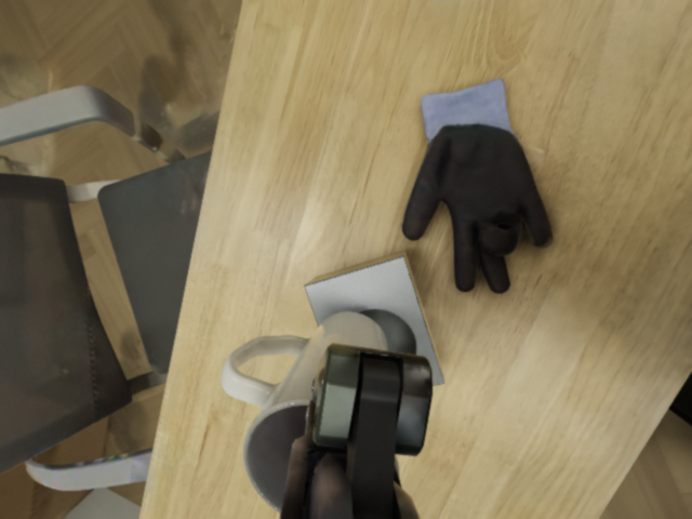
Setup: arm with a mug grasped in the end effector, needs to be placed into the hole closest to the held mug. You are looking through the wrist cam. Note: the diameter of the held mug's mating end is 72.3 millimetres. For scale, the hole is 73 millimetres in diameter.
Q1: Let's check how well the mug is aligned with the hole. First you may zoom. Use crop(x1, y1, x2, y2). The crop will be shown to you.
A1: crop(230, 200, 450, 420)
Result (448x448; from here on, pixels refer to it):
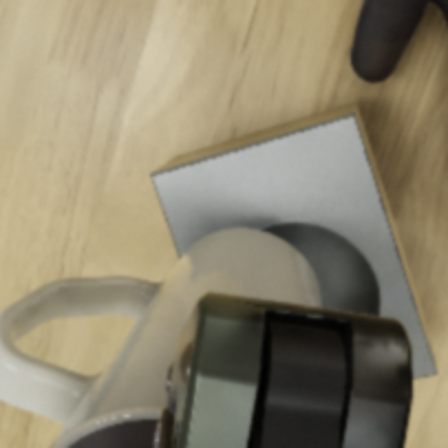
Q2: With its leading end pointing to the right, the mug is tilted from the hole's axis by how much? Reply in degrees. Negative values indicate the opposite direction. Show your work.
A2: Leading end at [245, 295]
10 mm back along its center line: [242, 307]
If it were straight, that would be at [241, 305]
The difference has a component of 1.8 px to the right
At about 2.28 px/mm, that's 1.8 / 2.28 = 0.8 mm
Its tail end leans asin(0.8 / 10) = 5° that way, so its leading end points to the left
Final answer: -5
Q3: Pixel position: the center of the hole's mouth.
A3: [300, 298]
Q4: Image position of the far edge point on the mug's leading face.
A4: [225, 356]
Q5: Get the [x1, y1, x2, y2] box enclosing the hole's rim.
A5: [224, 222, 380, 370]
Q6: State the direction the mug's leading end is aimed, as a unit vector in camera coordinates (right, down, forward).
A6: [0.15, -0.24, 0.96]
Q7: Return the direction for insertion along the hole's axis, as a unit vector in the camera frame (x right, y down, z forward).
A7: [0.20, -0.15, 0.97]
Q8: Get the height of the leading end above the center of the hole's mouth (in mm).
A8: 10.9
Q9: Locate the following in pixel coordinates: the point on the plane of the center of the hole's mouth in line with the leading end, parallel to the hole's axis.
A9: [249, 285]
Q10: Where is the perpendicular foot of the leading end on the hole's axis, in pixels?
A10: [297, 308]
